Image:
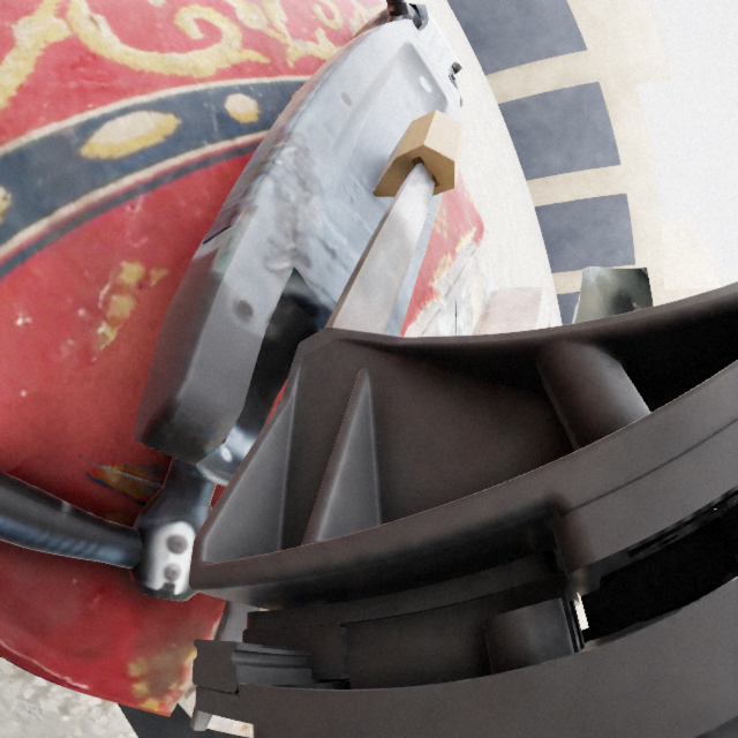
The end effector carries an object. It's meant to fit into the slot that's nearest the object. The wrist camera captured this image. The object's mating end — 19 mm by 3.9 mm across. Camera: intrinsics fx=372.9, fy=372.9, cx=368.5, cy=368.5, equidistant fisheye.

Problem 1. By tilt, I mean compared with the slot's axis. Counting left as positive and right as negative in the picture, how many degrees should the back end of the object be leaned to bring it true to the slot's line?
-4°
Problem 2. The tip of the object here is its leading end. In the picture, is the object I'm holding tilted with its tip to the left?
No
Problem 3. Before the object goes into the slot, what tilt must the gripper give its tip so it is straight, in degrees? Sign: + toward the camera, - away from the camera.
+5°
